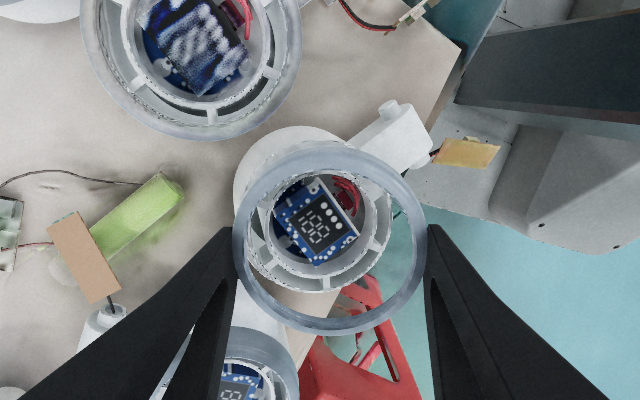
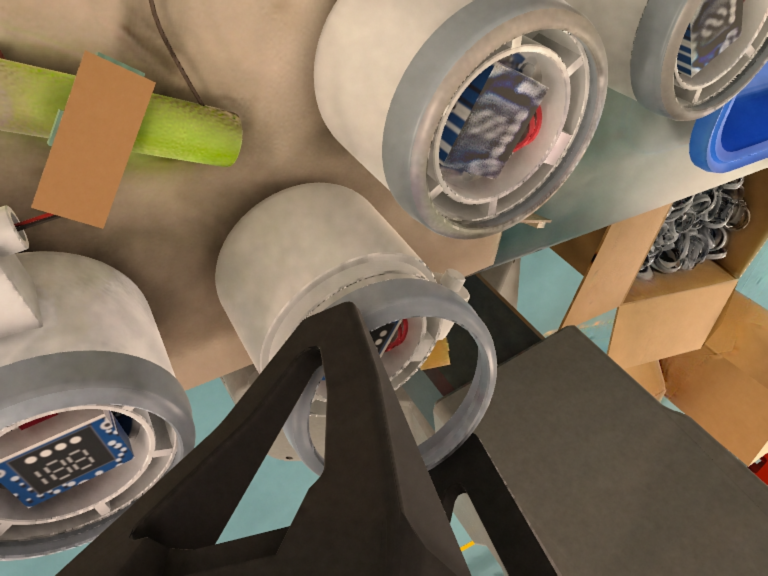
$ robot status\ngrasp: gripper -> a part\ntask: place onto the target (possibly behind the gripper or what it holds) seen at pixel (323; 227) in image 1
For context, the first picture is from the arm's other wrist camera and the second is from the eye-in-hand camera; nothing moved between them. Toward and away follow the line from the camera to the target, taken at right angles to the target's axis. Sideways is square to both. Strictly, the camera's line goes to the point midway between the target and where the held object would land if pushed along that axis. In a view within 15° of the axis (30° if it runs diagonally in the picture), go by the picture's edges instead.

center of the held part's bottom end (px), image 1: (329,239)
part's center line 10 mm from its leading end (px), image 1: (328,252)
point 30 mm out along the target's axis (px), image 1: (348,266)
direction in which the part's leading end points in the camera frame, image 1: [0.06, -0.28, 0.96]
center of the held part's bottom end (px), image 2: (386,379)
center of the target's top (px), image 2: (367,353)
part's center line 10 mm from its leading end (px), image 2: (401,400)
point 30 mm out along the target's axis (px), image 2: (425,433)
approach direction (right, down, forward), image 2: [-0.49, -0.59, 0.63]
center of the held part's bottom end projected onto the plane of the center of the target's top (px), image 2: (367,352)
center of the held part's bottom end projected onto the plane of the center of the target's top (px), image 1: (321,227)

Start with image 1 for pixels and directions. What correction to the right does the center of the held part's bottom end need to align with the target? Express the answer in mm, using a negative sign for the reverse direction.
0

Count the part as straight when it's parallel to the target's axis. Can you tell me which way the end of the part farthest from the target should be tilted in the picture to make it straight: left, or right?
Right

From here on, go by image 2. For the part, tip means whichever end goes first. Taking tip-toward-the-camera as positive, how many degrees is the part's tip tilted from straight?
-16 degrees
